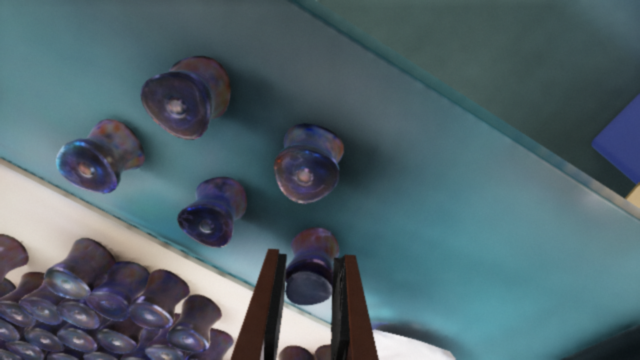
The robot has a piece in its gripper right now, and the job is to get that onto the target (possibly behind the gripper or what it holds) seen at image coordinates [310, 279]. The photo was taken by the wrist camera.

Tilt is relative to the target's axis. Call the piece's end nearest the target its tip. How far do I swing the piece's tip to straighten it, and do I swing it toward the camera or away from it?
4°, toward the camera

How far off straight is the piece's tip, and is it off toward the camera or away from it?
4°, away from the camera

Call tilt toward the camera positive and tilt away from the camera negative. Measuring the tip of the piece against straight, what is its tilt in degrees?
-4°

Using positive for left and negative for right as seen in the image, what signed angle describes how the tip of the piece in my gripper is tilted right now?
5°

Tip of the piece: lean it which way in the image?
Right
